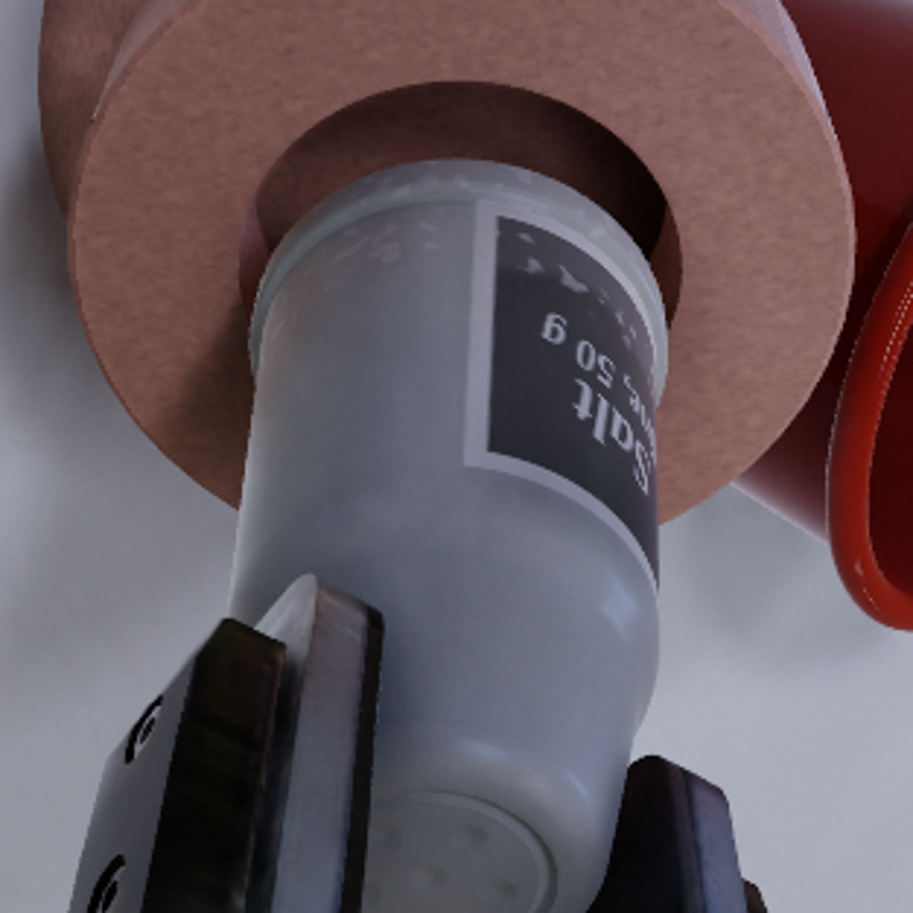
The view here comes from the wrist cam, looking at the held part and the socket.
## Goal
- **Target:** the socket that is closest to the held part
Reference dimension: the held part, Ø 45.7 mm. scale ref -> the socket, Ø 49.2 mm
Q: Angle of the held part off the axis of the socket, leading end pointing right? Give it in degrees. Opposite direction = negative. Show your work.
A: Leading end at (459, 330)
50 mm back along its center line: (440, 663)
If it were straight, that would be at (454, 662)
The difference has a component of 13.4 px left
At about 11.37 px/mm, that's 13.4 / 11.37 = 1.2 mm
Its rear end leans asin(1.2 / 50) = 1° that way, so its leading end points right
Answer: 1

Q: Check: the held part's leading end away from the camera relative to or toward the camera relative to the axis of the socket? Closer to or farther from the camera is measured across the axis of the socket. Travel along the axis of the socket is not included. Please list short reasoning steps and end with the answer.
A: Leading end at (459, 330), socket at (459, 277)
Gap along the axis ≈ 1.6 mm
Pushed straight in, it lands at (459, 322)
Its miss has a component of 45.2 px away from the camera
Scale that way ≈ 7.39 px/mm
Offset = 45.2 / 7.39 = 6.1 mm
Answer: Away
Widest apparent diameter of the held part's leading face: 409 px
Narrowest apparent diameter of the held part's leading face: 333 px
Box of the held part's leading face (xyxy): [255, 155, 664, 487]
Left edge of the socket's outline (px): (237, 273)
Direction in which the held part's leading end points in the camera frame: [0.05, -0.49, 0.87]
